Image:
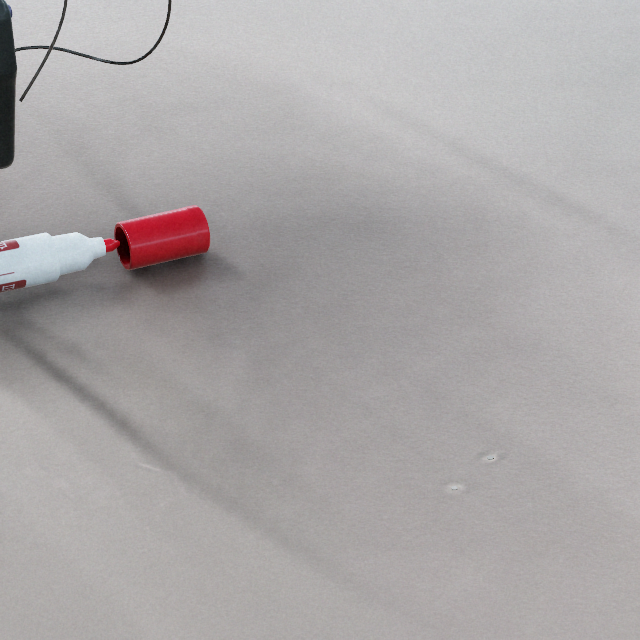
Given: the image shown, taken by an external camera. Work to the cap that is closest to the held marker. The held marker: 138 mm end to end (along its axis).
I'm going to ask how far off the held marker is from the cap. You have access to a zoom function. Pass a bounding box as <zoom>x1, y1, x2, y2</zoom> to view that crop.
<zoom>30, 170, 150, 290</zoom>
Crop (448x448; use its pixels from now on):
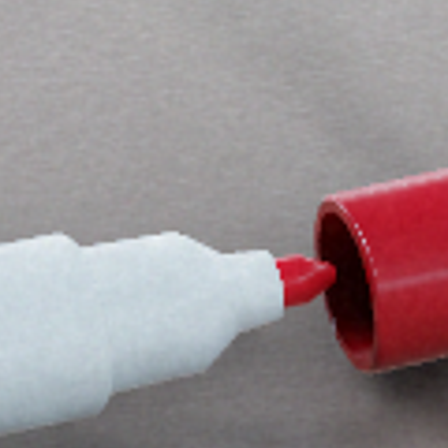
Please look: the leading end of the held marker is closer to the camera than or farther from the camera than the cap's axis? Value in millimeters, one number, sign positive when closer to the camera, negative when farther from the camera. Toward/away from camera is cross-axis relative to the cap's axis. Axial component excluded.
+1.4
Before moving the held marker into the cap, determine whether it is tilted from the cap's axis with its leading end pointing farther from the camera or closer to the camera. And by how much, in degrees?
1° farther
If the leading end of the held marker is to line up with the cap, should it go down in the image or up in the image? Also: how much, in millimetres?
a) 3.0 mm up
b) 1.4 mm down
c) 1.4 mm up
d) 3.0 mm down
b
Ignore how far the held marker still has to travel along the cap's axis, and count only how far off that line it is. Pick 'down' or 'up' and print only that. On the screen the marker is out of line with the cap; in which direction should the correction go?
down
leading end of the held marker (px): (333, 273)
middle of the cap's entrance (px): (346, 285)
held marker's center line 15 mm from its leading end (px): (177, 304)
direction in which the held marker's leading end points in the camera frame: [0.90, -0.20, 0.38]
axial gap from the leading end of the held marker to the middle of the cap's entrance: 1.4 mm
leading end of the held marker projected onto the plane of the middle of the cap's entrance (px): (347, 269)
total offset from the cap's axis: 2.0 mm
